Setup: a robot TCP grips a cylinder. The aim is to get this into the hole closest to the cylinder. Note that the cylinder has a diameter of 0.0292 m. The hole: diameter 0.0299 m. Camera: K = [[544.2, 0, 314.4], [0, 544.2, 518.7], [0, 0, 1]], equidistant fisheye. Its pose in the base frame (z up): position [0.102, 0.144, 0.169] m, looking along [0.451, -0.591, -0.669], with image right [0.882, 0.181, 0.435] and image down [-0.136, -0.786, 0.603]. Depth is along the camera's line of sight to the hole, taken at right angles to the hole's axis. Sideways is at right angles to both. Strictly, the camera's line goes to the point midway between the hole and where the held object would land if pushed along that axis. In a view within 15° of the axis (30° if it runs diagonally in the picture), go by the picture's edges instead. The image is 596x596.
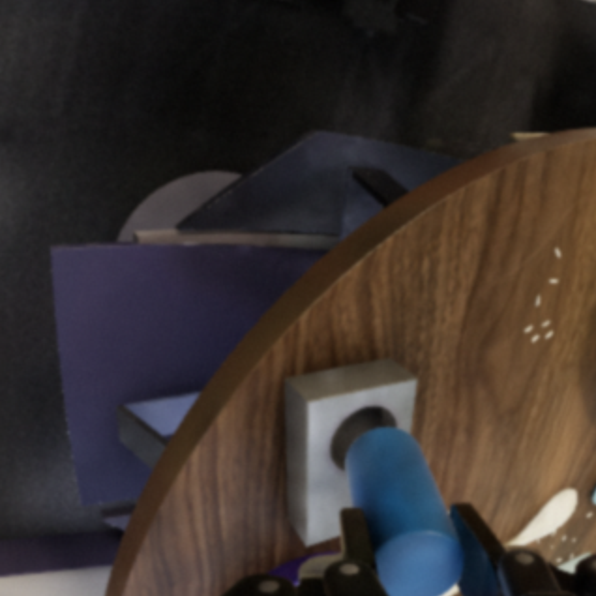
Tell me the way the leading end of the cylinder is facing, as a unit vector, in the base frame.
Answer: [0.39, 0.00, -0.92]

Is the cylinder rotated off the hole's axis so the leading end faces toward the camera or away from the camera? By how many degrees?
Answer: Away, 18 deg

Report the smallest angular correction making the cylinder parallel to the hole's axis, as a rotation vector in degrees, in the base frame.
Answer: [0, 23, 0]

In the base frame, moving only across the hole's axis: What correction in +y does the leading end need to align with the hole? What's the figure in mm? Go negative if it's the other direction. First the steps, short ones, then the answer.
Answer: Move right ≈ 0.3 mm, along [0.64, 0.77, 0.00]
Move away from the camera ≈ -0.2 mm, along [0.77, -0.64, 0.00]
y: 0.3 × 0.77 + -0.2 × -0.64 = 0.4 mm
So: 0.4

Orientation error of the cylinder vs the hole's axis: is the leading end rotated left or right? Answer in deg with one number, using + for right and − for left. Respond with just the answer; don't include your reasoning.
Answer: 14

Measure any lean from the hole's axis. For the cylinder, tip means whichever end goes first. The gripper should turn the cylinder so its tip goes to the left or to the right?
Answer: So the tip goes to the left.

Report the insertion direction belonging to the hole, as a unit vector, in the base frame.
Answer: [0.00, 0.00, -1.00]

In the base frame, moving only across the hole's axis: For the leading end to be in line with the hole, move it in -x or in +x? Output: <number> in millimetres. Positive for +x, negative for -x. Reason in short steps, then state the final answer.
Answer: Move right ≈ 0.3 mm, along [0.64, 0.77, 0.00]
Move away from the camera ≈ -0.2 mm, along [0.77, -0.64, 0.00]
x: 0.3 × 0.64 + -0.2 × 0.77 = 0.0 mm
So: 0.0
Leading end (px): [383, 460]
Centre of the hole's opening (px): [364, 440]
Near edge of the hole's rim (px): [344, 419]
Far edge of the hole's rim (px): [382, 458]
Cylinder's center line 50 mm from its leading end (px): [410, 548]
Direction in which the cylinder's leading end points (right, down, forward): [-0.06, -0.61, 0.79]
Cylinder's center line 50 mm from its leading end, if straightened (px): [465, 546]
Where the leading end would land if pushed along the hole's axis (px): [364, 440]
